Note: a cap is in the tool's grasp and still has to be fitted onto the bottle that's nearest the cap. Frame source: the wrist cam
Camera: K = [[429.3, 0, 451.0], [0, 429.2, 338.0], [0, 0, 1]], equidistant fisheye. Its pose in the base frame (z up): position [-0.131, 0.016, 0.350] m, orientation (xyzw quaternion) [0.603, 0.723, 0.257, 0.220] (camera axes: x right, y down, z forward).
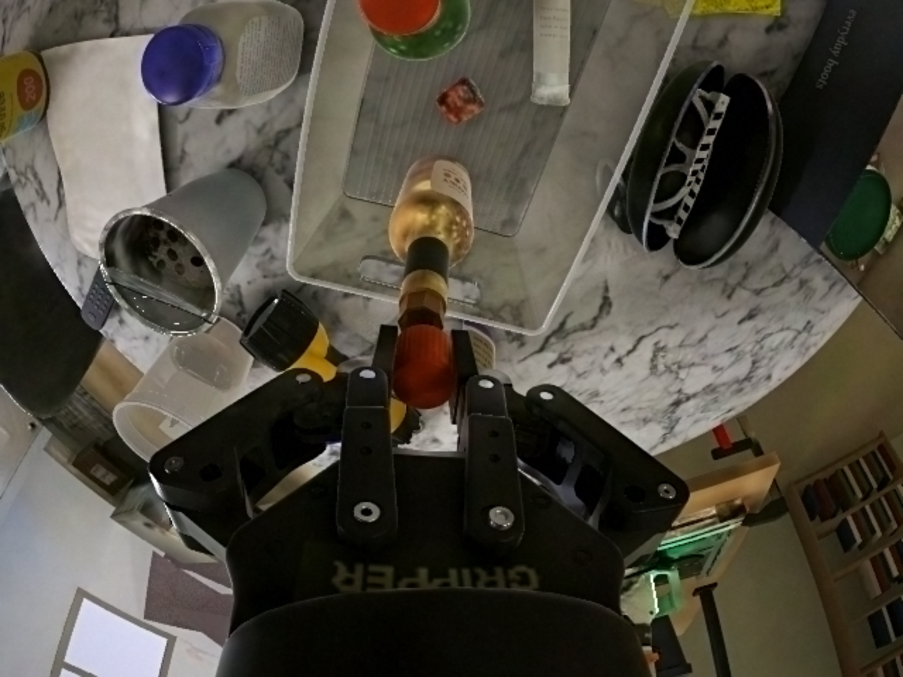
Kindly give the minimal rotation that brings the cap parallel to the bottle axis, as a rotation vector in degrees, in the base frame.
[1, 8, 0]

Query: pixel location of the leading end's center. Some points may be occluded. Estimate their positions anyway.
(424, 349)

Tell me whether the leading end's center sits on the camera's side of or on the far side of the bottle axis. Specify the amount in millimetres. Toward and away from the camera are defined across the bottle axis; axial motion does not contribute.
far side, 2.9 mm

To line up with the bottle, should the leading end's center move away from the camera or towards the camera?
towards

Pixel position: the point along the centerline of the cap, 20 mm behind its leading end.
(422, 380)

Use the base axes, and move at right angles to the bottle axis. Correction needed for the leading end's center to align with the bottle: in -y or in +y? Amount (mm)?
-y, 2.5 mm

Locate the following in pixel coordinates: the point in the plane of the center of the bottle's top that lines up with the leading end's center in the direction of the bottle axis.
(425, 330)

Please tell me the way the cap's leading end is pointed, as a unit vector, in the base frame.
[0.15, -0.01, -0.99]

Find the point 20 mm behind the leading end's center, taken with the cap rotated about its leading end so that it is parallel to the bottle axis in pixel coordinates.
(421, 386)

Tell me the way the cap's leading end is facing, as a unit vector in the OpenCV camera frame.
[-0.03, -0.52, 0.85]

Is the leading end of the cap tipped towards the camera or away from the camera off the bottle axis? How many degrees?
away, 8.3 deg

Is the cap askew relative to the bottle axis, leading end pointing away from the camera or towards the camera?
away

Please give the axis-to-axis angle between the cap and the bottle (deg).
8.4 deg
